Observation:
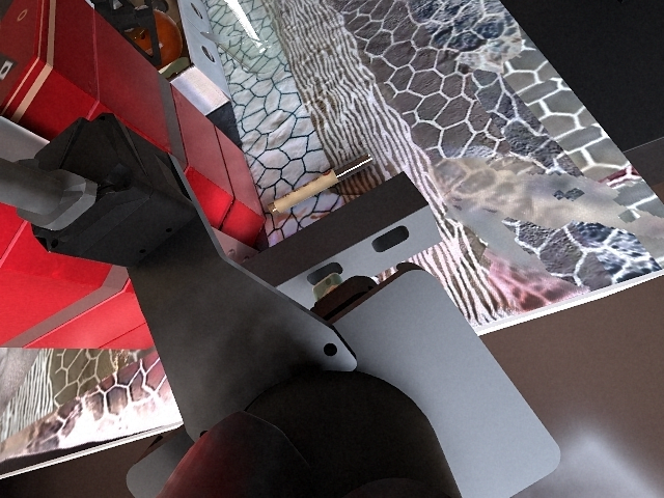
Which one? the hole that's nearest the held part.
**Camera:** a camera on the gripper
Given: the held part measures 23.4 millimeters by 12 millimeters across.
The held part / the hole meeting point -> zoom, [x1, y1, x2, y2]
[270, 230, 380, 340]
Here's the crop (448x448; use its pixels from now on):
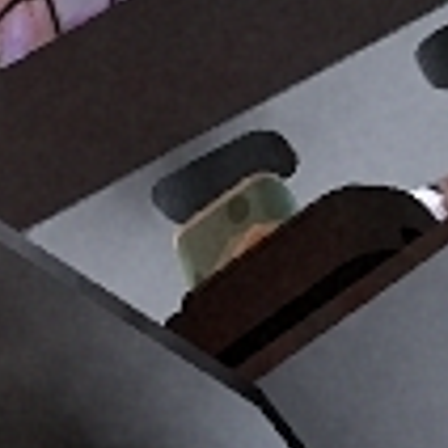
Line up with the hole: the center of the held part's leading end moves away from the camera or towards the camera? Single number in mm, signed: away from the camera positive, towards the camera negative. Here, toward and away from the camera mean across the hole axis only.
5.0
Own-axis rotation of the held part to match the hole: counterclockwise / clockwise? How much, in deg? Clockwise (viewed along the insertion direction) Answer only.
Clockwise, 4.0°
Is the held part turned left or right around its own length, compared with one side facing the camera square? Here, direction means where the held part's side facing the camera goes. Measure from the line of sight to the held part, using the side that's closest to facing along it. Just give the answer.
Left
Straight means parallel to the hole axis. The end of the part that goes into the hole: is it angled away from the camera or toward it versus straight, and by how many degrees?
Away from the camera, 11.7°
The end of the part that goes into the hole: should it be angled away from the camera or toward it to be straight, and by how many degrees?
Toward the camera, 11.7°
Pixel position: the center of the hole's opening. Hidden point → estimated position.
(225, 179)
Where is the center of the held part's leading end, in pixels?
(232, 217)
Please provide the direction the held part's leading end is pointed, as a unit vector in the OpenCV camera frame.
[-0.24, -0.51, 0.83]
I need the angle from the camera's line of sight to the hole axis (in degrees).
49.4°
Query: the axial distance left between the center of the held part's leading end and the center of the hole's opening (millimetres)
13.6 mm
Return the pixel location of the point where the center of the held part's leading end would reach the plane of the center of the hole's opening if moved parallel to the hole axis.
(217, 163)
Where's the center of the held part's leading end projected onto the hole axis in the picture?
(240, 233)
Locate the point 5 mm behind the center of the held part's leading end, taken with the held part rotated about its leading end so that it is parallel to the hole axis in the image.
(238, 238)
